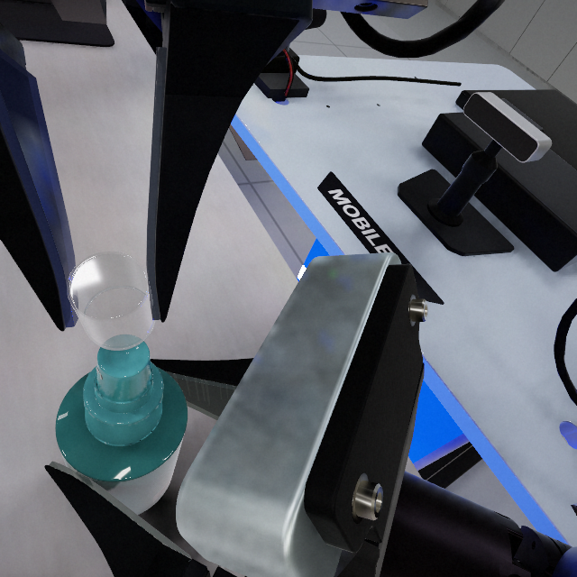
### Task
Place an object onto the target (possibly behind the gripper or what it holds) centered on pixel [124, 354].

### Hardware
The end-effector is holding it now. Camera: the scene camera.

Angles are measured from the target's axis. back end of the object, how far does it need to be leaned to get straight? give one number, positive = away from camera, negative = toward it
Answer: +14.2°
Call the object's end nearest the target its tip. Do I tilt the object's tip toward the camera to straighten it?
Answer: Yes.
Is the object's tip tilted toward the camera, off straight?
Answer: No.
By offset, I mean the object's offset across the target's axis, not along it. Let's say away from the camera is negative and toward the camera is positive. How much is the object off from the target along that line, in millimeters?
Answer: -11 mm
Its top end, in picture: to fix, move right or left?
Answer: right
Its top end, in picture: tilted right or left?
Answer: left
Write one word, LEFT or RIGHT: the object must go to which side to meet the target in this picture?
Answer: RIGHT
